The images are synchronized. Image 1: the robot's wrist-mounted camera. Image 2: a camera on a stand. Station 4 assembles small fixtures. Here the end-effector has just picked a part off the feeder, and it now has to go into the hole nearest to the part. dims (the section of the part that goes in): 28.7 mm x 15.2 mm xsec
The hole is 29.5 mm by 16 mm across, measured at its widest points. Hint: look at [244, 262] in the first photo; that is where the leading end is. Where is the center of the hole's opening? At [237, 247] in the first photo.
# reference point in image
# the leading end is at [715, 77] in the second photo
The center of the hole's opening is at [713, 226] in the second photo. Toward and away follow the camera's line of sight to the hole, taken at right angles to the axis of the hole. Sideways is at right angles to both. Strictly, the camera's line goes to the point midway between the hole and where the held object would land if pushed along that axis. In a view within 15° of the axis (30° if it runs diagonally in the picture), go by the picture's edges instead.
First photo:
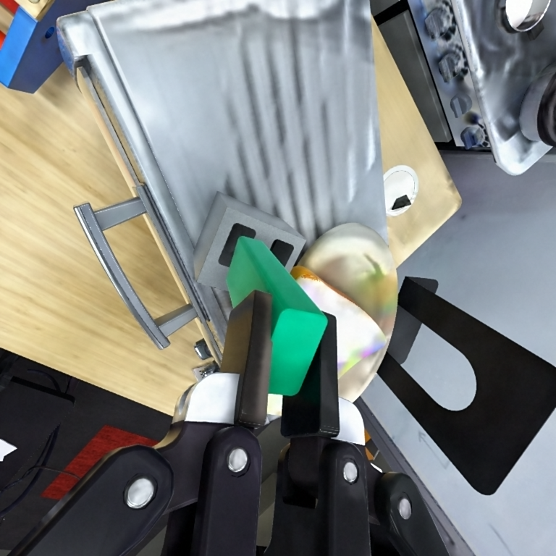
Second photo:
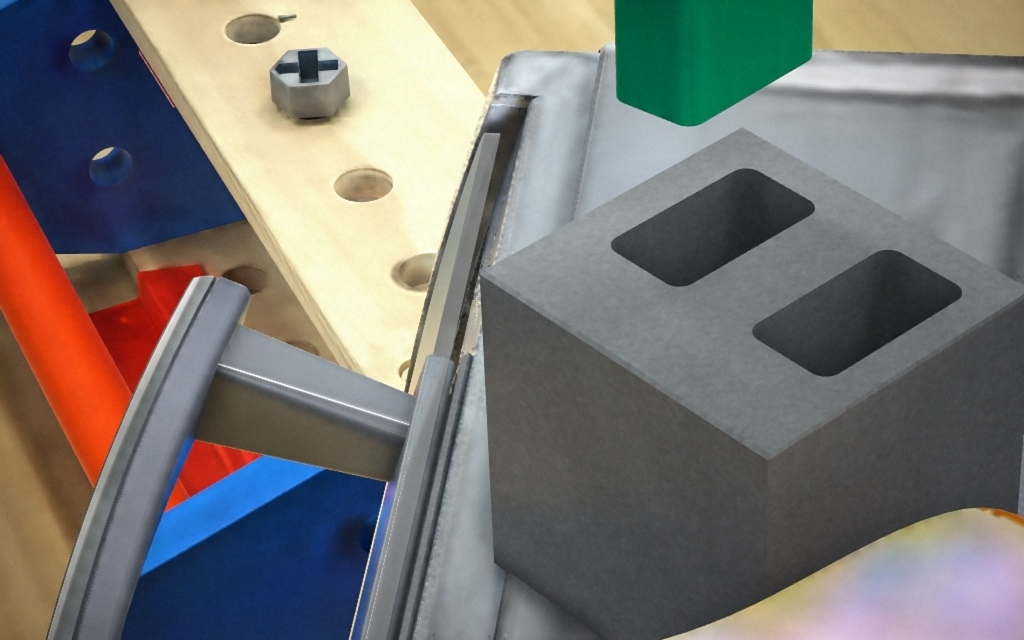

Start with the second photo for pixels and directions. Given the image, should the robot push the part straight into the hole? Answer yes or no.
No. Swing the part's rear end 5 degrees toward the viewer, pivoting on its leading end. Roll it 6 degrees clockwise, as seen from its rear end. Then slide it straight in.
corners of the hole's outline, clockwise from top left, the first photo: [234, 221], [257, 230], [239, 270], [216, 263]
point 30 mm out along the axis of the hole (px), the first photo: [245, 265]
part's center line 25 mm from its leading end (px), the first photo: [252, 277]
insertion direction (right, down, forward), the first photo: [-0.28, -0.42, 0.86]
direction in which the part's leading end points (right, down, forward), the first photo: [-0.25, -0.35, 0.90]
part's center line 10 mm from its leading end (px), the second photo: [714, 14]
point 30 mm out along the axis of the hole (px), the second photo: [714, 53]
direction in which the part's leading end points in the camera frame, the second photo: [0.03, 0.85, 0.53]
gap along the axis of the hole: 26.1 mm
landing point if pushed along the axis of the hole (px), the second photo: [714, 226]
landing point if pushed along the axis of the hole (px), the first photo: [237, 247]
